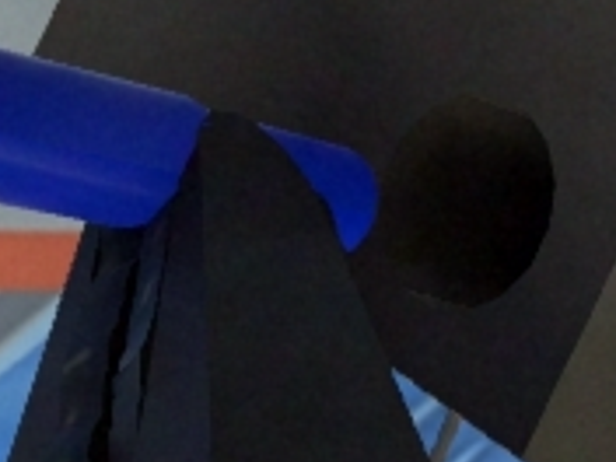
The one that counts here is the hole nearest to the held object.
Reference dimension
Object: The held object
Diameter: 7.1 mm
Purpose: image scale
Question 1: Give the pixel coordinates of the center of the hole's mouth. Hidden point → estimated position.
(464, 200)
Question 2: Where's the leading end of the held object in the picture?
(345, 204)
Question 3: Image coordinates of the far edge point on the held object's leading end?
(305, 190)
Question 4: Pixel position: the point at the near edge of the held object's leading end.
(387, 218)
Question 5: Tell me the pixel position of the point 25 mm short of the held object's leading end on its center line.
(33, 134)
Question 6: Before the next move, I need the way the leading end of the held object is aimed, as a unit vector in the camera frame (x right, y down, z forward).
[0.63, 0.28, 0.73]
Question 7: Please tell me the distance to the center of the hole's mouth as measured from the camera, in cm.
16.2 cm
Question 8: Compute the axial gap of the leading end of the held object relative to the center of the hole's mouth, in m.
0.0103 m
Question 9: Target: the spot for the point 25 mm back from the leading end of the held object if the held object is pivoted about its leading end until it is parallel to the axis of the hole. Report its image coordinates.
(26, 101)
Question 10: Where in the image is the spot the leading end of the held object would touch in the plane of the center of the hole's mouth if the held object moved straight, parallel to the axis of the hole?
(456, 240)
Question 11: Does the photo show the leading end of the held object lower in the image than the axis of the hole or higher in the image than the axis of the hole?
lower
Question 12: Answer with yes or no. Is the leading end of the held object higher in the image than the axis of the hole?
no
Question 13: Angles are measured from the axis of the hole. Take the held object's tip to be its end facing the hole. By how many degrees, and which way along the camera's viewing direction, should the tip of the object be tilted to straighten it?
3° toward the camera
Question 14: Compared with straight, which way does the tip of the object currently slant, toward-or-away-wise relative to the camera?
Away from the camera
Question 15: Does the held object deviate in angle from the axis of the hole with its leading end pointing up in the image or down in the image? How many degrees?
up, 3°
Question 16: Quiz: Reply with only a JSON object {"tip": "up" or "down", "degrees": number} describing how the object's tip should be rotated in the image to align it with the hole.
{"tip": "down", "degrees": 3}
